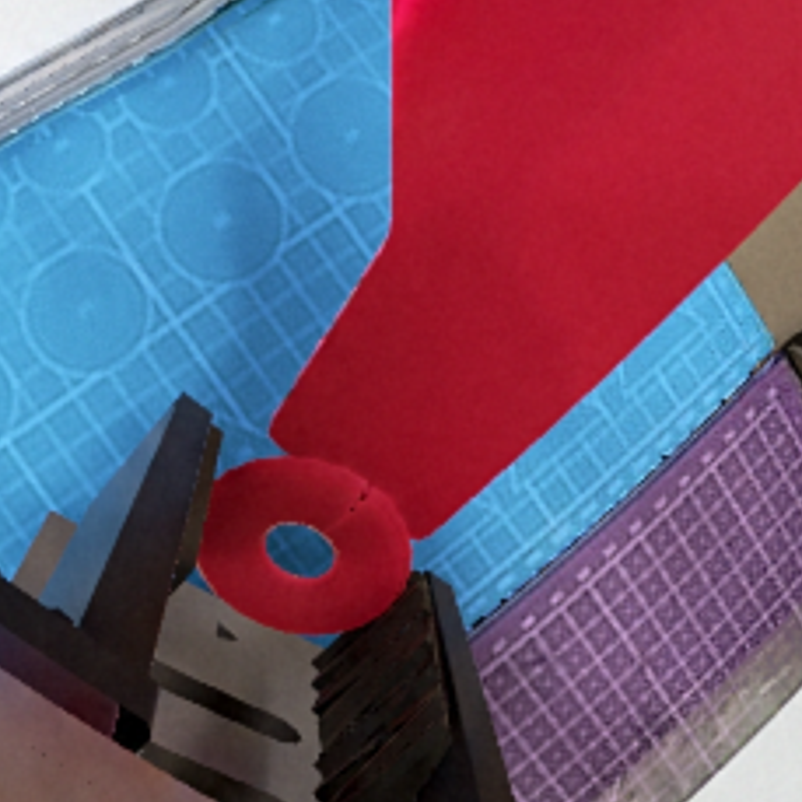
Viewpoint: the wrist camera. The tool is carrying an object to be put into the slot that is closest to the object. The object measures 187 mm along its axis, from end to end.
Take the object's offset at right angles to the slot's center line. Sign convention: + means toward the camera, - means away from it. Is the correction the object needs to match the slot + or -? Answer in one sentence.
The correction is -.

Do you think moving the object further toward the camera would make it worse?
Yes

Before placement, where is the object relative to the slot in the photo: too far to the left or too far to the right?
It's too far to the left.

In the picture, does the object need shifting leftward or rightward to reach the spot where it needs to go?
It needs shifting rightward.

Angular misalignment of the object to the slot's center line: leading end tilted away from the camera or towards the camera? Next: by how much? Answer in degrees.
5 deg away

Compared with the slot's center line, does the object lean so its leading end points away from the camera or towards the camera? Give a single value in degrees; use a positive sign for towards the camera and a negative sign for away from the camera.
-5
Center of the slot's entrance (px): (212, 699)
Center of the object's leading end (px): (250, 619)
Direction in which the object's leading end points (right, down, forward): [-0.50, 0.80, 0.33]
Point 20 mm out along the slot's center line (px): (260, 632)
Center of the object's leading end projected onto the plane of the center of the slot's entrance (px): (191, 702)
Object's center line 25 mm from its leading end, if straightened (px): (320, 519)
